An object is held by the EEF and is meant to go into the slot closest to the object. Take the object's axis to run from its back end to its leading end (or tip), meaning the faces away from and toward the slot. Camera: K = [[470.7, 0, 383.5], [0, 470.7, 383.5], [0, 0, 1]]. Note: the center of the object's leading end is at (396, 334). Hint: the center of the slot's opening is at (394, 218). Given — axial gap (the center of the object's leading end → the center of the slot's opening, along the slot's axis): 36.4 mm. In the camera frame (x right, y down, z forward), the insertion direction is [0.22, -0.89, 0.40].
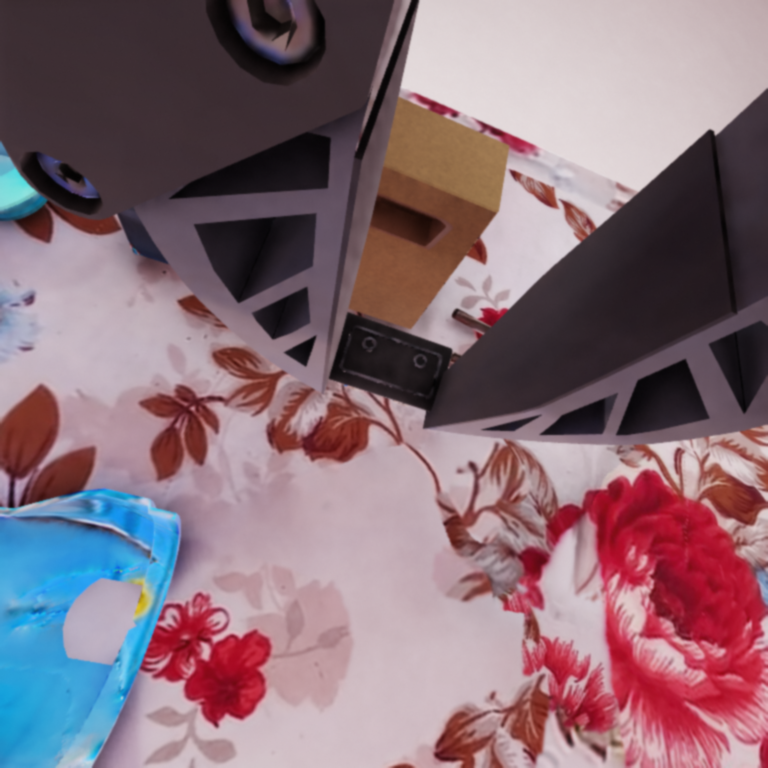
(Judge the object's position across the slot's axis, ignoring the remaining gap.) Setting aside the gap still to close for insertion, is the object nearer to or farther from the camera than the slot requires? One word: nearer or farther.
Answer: nearer
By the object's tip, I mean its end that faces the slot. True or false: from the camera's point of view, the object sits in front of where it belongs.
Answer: True
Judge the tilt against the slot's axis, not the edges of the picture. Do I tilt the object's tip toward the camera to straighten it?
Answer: No.
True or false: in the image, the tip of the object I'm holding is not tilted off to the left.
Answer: True
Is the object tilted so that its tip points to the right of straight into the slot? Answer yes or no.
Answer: yes
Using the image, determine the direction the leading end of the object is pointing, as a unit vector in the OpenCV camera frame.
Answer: [0.28, -0.95, 0.15]
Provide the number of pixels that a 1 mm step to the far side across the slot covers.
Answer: 2.7
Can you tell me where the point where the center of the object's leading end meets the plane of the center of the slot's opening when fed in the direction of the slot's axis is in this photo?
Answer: (424, 217)
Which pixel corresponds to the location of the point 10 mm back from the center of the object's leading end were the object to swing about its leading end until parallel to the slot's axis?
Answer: (387, 371)
